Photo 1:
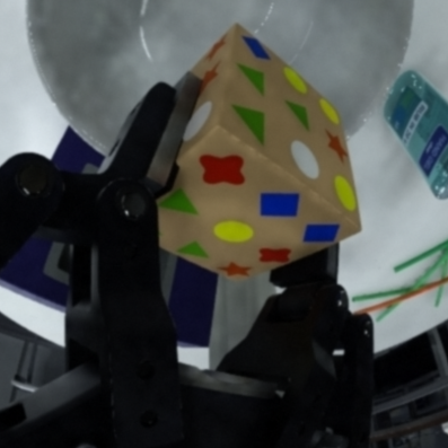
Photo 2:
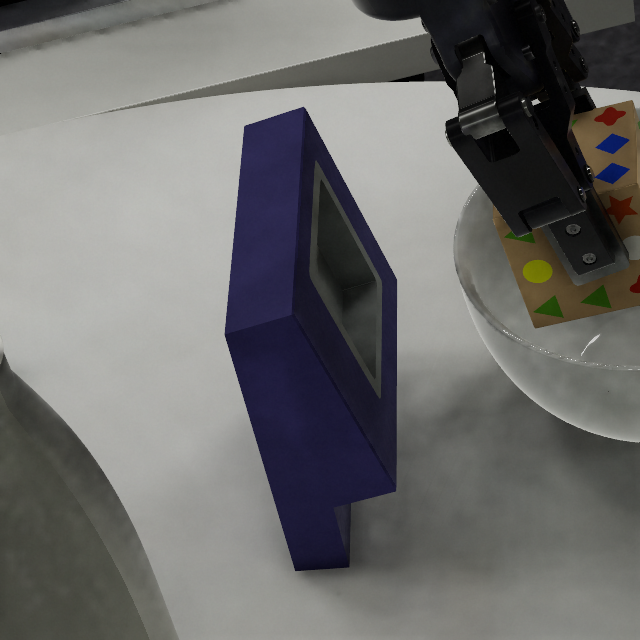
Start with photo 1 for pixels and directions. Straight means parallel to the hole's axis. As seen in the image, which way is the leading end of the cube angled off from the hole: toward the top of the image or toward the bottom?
bottom
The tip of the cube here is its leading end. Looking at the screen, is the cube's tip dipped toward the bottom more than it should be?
Yes
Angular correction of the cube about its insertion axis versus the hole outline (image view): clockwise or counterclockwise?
counterclockwise
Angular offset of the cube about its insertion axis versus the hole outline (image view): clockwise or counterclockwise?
clockwise
